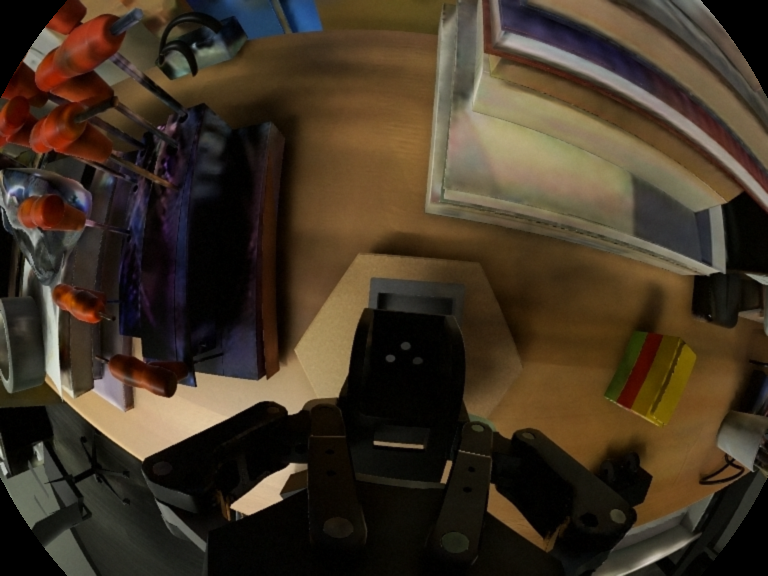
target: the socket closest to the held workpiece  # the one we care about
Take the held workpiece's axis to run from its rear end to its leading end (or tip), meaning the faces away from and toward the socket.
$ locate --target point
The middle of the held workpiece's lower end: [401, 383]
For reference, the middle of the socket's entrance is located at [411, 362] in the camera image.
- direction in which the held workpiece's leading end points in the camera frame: [0.07, -0.20, 0.98]
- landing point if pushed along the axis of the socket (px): [401, 370]
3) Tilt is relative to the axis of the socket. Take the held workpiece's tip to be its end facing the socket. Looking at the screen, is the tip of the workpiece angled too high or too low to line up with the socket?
Too high
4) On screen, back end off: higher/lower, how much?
Lower, 13°
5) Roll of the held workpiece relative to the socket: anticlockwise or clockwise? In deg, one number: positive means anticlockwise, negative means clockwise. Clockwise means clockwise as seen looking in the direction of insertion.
-1
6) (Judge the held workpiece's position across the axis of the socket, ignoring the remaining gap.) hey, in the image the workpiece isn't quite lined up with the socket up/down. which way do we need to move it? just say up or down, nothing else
up
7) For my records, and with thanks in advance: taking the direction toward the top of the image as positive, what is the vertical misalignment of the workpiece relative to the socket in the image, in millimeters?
-5 mm
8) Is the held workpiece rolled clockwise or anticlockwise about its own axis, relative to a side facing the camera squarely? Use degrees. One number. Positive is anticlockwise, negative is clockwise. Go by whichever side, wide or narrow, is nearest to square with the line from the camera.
-4
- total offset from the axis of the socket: 8 mm
